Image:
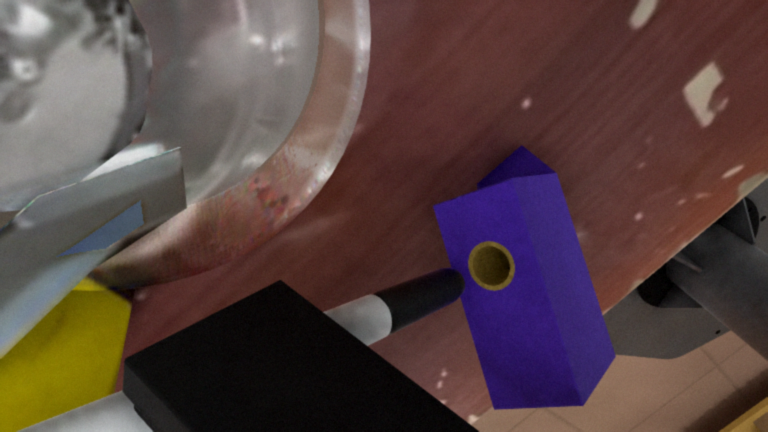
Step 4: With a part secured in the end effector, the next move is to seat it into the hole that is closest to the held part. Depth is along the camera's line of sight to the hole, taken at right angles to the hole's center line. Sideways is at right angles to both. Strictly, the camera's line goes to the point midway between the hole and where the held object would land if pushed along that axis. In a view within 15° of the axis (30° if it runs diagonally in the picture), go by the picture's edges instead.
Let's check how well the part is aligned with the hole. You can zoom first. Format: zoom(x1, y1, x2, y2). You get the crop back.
zoom(360, 190, 540, 370)
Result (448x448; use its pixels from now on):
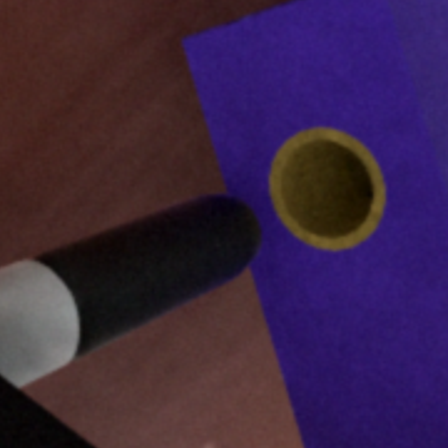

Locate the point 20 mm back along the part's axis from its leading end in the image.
(108, 283)

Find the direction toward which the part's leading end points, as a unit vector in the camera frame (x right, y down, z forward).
[0.69, -0.17, 0.70]

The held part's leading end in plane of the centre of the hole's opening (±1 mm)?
no

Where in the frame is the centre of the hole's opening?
(325, 189)

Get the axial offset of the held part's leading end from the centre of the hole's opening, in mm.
7.2

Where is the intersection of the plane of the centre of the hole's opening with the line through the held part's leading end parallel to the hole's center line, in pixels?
(267, 213)

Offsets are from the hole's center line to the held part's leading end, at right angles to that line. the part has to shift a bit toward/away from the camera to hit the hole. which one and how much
toward, 7.6 mm

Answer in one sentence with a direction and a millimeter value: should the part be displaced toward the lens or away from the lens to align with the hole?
It should be displaced 7.6 mm toward the lens.

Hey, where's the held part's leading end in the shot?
(236, 227)

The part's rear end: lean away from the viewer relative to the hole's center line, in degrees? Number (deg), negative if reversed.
9

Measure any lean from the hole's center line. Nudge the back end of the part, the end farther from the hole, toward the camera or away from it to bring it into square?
Toward the camera
